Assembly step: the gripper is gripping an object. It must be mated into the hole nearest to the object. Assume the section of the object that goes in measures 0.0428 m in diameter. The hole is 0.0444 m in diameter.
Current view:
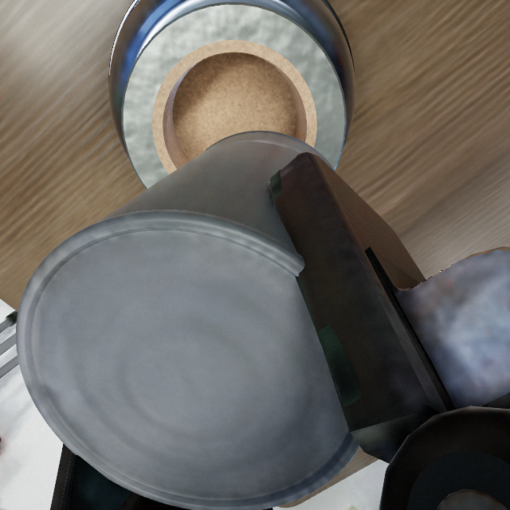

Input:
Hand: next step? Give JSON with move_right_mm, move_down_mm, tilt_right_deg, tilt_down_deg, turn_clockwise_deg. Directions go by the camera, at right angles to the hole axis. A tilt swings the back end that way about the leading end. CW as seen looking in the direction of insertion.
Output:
{"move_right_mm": -5.9, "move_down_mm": -15.1, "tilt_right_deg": 12, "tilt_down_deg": 2, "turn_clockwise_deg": 0}
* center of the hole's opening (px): [235, 131]
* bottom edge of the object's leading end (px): [260, 293]
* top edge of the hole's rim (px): [233, 51]
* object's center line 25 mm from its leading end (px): [243, 257]
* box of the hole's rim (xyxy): [162, 52, 306, 199]
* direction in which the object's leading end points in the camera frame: [0.16, -0.39, 0.91]
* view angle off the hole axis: 10°

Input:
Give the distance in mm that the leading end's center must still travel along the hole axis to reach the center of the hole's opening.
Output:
Hard to tell from nearly end-on: about 29 to 44 mm. A look from the side would help.
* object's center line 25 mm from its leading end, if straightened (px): [270, 263]
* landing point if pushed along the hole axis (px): [254, 178]
